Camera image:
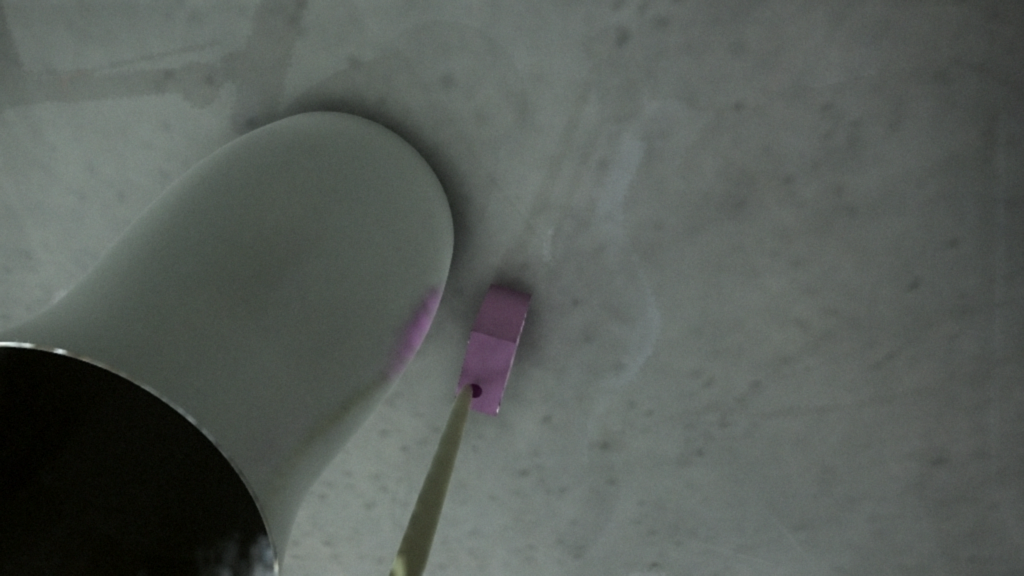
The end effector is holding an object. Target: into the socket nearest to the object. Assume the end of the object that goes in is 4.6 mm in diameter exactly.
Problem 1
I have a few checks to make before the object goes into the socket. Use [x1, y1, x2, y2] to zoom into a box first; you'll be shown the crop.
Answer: [410, 350, 510, 450]
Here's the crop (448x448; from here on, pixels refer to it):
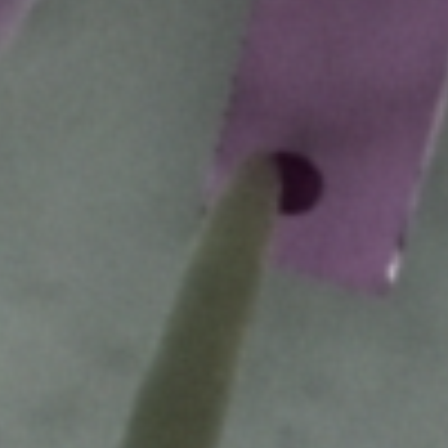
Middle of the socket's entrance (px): (287, 183)
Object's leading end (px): (260, 163)
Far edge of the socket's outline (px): (276, 212)
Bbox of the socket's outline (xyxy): [251, 151, 323, 214]
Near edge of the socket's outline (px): (298, 154)
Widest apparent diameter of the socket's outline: 74 px
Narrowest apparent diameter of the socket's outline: 61 px
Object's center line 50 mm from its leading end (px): (182, 402)
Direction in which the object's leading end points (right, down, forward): [0.05, -0.18, 0.98]
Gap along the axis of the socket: 1.9 mm

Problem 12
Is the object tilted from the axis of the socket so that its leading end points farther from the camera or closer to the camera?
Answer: Farther

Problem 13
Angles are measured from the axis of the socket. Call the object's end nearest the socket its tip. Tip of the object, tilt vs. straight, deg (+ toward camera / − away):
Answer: -17°

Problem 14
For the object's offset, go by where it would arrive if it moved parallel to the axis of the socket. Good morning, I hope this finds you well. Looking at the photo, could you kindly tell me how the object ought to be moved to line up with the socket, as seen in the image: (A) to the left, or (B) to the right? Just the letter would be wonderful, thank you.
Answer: B

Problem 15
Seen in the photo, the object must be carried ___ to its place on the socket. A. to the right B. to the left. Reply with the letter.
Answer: A

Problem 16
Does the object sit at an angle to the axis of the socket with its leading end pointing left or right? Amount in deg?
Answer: Left, 1 deg

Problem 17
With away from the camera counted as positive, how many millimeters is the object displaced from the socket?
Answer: -2.1 mm

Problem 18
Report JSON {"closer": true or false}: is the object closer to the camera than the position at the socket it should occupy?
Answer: {"closer": true}
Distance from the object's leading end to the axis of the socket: 3.1 mm
